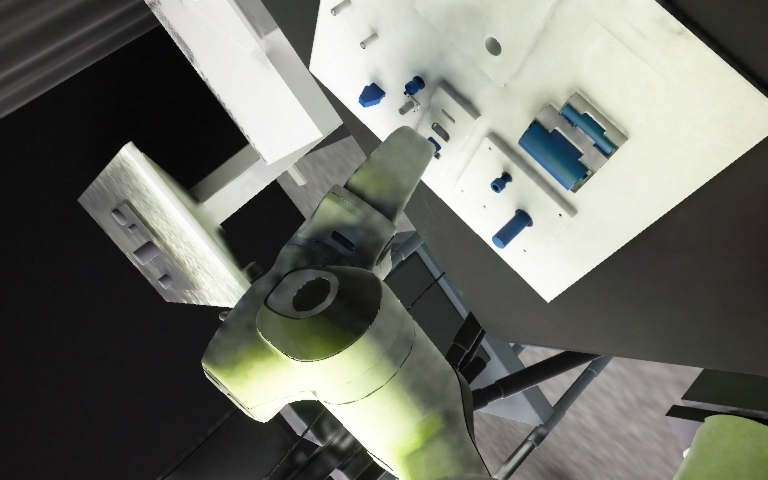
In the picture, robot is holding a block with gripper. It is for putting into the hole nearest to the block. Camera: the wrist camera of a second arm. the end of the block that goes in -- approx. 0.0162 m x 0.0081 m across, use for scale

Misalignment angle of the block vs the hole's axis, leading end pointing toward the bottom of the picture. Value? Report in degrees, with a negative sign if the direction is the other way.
-0.6
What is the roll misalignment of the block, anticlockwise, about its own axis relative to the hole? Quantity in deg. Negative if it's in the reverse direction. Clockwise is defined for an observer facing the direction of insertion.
-7.2
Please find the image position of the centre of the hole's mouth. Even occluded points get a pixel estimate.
(440, 132)
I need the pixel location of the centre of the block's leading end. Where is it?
(435, 143)
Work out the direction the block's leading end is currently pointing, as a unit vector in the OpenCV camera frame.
[0.68, -0.61, 0.41]
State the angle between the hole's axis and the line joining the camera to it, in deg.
57.8°
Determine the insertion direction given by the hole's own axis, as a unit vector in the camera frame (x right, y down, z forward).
[0.69, -0.61, 0.40]
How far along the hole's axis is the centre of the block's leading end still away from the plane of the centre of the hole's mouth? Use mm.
13 mm
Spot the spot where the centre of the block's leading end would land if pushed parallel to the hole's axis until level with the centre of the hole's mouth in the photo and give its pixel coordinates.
(444, 135)
